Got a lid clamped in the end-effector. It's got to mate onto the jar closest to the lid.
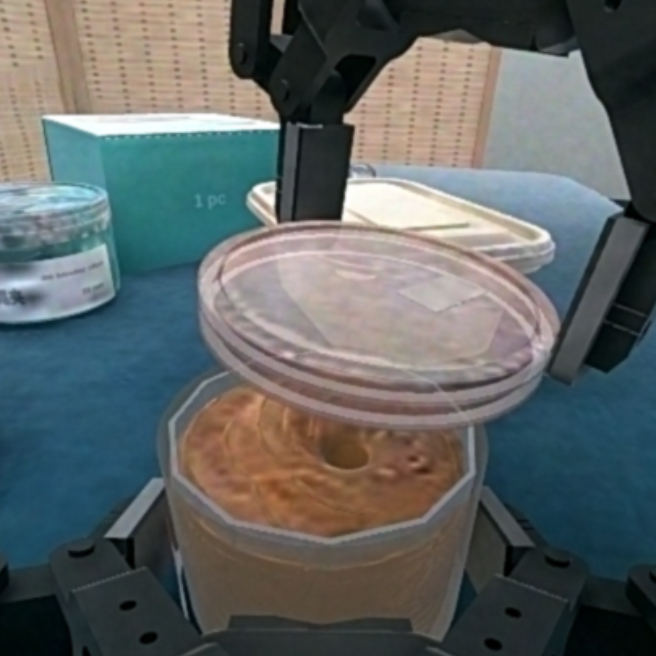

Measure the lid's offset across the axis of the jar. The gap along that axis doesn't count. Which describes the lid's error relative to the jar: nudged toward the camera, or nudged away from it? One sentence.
It's nudged away from the camera.
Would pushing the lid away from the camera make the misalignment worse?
Yes
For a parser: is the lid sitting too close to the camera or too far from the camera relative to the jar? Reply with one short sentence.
It is too far from the camera.
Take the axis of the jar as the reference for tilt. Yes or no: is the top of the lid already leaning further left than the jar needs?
no
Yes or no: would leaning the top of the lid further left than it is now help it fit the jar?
yes
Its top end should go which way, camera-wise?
Away from the camera.
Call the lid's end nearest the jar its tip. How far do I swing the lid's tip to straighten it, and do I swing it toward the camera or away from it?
4°, toward the camera
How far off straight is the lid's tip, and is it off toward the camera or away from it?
4°, away from the camera
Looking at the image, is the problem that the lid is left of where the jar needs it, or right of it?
It's right of it.
